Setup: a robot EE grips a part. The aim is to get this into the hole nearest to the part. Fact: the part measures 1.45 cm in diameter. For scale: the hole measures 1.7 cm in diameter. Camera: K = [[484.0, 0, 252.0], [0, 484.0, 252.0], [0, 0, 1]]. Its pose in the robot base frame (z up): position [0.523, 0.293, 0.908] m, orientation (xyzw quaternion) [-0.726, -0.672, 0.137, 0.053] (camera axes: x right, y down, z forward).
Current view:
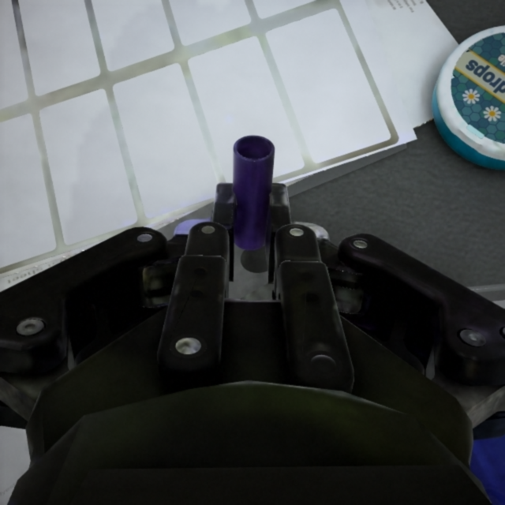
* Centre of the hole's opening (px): (259,257)
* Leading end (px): (249,237)
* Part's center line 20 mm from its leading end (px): (251,201)
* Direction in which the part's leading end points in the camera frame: [-0.03, 0.64, 0.76]
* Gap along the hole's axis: 18.1 mm
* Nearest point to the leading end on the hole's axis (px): (253,229)
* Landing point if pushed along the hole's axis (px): (255,264)
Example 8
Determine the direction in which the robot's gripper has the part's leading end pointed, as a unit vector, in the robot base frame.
[0.41, -0.17, -0.90]
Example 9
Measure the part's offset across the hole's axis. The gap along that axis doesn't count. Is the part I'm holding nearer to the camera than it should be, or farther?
It's nearer than it should be.
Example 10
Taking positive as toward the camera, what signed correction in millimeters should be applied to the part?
-3.6 mm
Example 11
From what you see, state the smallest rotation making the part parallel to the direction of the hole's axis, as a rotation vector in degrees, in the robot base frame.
[9, 0, 4]
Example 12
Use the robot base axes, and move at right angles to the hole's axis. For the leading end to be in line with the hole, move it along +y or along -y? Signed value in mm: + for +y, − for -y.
1.7
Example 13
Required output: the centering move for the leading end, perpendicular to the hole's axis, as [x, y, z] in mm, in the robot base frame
[-3.5, 1.7, -1.6]
